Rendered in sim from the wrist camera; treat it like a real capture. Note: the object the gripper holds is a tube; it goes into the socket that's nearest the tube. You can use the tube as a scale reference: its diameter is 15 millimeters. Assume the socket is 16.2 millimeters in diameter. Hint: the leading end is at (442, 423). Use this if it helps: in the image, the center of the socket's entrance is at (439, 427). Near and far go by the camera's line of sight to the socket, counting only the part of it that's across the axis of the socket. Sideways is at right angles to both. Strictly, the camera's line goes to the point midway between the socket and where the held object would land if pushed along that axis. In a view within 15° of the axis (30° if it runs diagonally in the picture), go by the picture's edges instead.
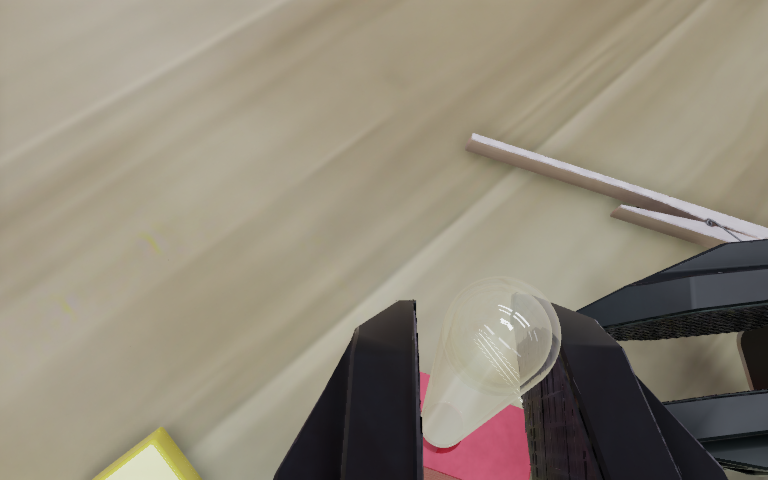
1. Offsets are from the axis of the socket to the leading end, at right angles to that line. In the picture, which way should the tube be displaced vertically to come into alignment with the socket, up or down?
Down
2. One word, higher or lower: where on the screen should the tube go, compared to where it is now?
lower
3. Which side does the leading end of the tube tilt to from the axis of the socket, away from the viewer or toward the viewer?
away
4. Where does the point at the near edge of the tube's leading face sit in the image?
(422, 434)
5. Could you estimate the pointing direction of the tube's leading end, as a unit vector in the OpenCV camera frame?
[0.04, 0.33, 0.94]
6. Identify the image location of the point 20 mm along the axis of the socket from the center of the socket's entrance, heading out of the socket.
(458, 418)
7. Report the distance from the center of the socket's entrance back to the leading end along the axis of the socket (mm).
4.4
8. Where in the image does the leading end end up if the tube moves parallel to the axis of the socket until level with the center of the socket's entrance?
(439, 425)
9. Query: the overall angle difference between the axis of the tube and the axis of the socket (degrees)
14
